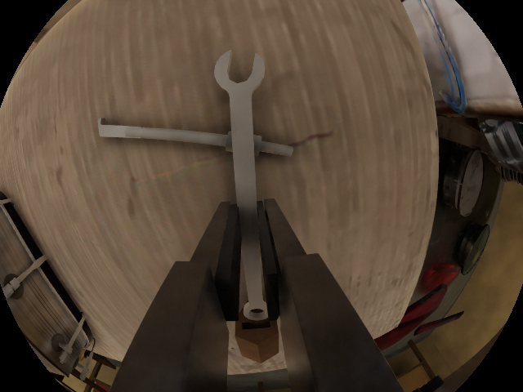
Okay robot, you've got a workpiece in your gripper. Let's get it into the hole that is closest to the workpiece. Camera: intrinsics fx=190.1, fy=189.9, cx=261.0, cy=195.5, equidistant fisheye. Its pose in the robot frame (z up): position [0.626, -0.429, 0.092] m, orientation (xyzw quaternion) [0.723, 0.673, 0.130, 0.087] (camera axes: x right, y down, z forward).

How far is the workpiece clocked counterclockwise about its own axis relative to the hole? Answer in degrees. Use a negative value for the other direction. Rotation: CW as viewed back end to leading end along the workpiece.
-4

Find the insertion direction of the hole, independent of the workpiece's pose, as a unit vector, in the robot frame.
[1.00, 0.01, 0.00]

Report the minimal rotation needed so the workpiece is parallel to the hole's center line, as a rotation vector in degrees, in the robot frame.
[0, -1, 1]

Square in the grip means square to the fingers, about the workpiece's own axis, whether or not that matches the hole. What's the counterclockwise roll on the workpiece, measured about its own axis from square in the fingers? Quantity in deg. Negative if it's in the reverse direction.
-3

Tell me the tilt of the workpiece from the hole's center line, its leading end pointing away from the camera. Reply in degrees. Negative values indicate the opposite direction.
1

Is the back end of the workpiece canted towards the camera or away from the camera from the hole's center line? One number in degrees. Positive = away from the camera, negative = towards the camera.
-1

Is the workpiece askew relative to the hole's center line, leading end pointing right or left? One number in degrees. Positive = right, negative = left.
-1

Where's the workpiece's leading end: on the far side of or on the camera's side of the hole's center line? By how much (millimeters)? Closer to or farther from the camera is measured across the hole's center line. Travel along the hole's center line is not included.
far side, 3.5 mm

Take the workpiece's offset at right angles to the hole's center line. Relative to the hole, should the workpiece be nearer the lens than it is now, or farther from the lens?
Nearer
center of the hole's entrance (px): [256, 325]
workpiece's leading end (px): [257, 318]
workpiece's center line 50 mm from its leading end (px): [250, 250]
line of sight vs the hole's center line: 34°
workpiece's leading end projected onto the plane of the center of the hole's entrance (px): [258, 320]
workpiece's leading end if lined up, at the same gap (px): [255, 323]
